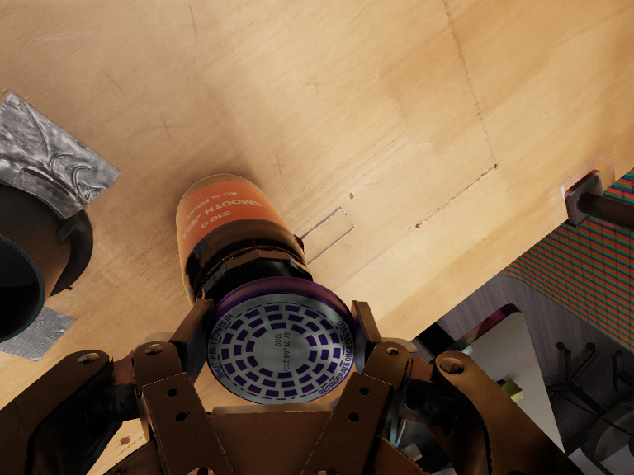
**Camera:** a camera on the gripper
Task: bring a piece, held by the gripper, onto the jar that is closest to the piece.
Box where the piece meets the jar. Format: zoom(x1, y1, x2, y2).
zoom(180, 205, 450, 475)
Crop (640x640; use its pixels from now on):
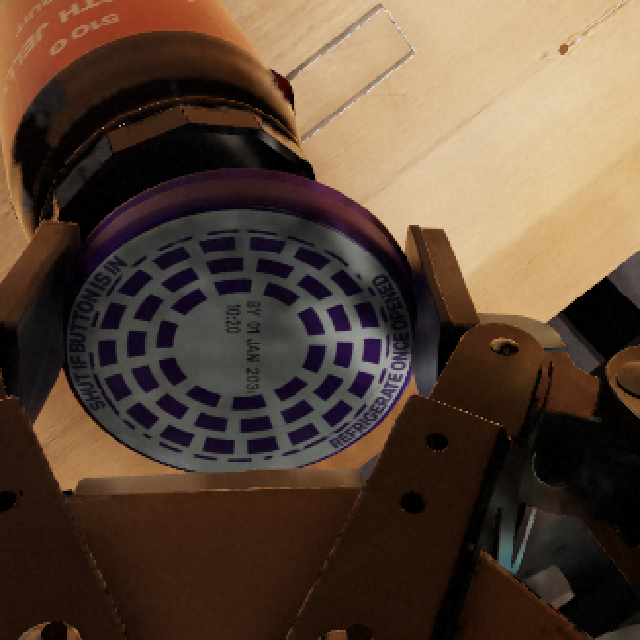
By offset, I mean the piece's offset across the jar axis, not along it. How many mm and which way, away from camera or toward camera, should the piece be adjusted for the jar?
1 mm toward the camera.
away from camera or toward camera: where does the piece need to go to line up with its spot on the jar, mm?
toward camera, 1 mm
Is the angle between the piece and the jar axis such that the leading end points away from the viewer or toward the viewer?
Away
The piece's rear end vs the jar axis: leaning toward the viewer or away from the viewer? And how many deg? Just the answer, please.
Toward, 6.0°
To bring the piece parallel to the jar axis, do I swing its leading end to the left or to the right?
Left
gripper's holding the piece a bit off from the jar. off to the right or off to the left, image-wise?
to the right
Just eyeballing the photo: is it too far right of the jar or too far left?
It's too far right.
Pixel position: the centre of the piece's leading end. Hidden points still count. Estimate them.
(242, 317)
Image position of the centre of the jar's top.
(194, 247)
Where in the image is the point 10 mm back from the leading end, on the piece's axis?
(241, 355)
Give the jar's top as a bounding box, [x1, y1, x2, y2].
[48, 124, 326, 356]
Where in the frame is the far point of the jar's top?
(235, 342)
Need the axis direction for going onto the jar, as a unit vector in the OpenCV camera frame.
[-0.36, -0.42, 0.83]
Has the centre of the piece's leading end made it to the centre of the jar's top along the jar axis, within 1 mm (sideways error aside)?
No
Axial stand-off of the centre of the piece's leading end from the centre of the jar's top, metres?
0.024 m
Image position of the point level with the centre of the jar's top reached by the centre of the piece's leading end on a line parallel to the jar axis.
(211, 243)
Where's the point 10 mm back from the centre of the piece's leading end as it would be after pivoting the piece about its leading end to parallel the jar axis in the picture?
(258, 353)
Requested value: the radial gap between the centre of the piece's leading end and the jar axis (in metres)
0.004 m
